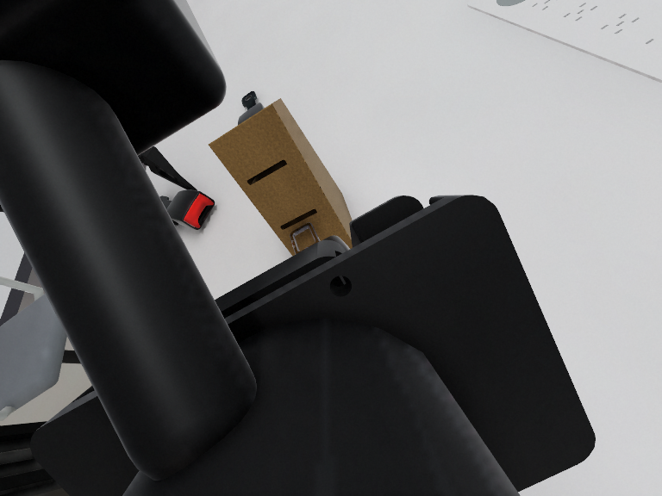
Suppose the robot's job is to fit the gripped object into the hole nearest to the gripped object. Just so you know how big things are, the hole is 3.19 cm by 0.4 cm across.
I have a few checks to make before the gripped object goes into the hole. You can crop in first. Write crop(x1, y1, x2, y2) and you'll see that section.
crop(260, 170, 360, 270)
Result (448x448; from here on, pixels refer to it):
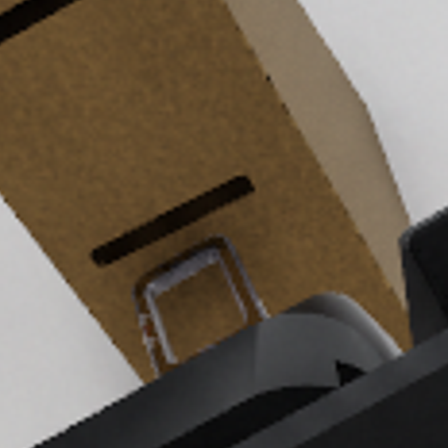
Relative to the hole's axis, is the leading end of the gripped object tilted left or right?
left
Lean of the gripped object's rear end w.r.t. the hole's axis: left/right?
right
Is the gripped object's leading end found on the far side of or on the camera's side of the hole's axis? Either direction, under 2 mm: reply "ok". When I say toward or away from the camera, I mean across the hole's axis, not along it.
far side
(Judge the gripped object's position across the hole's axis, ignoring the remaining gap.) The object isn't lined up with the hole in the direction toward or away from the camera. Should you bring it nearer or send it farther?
Nearer
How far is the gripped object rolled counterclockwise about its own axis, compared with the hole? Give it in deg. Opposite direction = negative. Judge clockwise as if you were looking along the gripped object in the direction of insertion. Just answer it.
-2
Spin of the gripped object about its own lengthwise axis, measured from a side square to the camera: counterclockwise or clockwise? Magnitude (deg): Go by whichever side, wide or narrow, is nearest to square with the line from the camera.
counterclockwise, 11°
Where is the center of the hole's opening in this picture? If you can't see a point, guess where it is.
(170, 221)
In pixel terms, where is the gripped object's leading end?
(178, 259)
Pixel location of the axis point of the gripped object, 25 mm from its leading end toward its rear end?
(209, 338)
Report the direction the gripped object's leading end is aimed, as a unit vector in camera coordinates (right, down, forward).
[-0.29, -0.56, 0.78]
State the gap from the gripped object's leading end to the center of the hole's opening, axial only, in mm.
1.5 mm
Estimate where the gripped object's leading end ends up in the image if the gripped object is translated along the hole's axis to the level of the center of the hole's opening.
(178, 255)
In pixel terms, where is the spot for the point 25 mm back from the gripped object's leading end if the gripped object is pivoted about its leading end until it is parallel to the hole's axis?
(168, 335)
